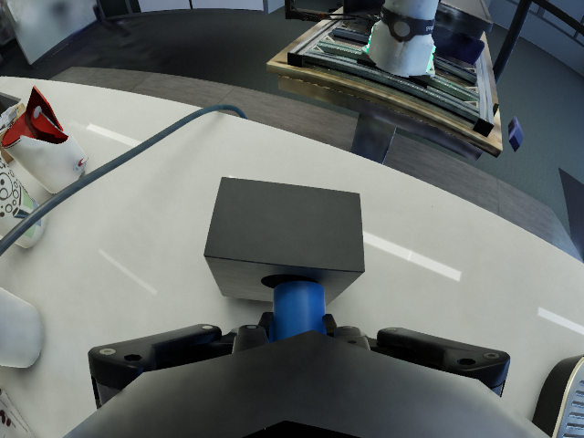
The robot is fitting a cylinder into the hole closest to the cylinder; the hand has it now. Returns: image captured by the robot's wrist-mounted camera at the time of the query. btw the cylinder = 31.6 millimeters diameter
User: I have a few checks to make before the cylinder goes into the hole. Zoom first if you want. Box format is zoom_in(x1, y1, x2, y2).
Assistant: zoom_in(240, 240, 380, 380)
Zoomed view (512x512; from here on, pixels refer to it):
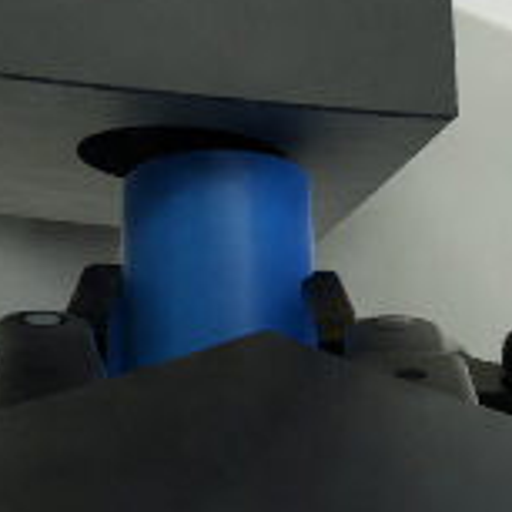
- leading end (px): [216, 183]
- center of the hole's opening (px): [181, 159]
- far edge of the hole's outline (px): [180, 187]
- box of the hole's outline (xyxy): [76, 125, 286, 187]
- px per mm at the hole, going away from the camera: 1.7
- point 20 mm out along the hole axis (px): [173, 273]
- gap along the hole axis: 4.5 mm
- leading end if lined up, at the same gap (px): [179, 184]
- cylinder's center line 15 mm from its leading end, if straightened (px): [211, 270]
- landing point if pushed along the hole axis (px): [217, 158]
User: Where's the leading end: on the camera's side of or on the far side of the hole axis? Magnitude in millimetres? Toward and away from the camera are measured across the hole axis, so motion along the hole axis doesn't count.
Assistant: 2.0 mm to the camera's side
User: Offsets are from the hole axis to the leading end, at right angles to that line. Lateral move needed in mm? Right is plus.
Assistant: -6.2 mm
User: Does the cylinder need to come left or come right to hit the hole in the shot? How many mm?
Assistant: Left, 6.2 mm
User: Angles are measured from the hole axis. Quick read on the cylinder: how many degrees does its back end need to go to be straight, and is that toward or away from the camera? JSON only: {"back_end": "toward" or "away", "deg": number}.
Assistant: {"back_end": "away", "deg": 6}
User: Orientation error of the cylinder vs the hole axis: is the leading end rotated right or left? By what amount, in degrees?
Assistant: 3° left
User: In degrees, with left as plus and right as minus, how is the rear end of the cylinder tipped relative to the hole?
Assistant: -3°
